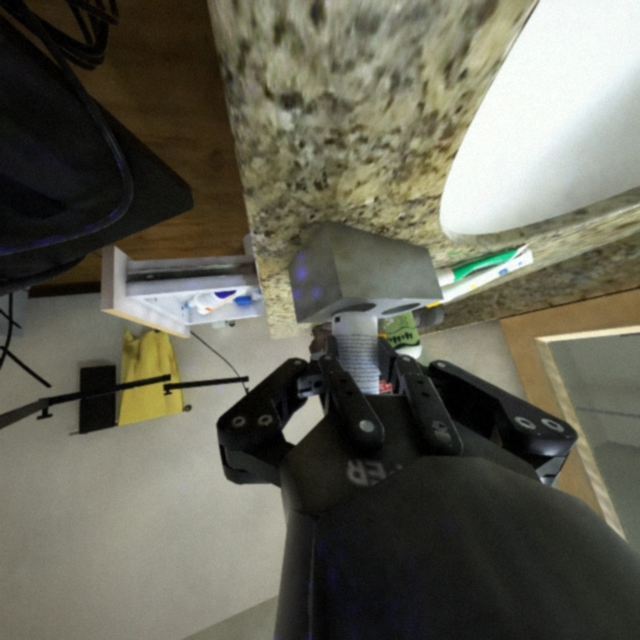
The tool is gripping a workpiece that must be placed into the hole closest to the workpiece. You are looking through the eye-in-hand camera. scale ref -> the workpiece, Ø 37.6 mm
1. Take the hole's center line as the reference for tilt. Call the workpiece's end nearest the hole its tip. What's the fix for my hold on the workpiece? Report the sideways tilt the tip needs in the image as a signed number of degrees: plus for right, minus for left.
-12°
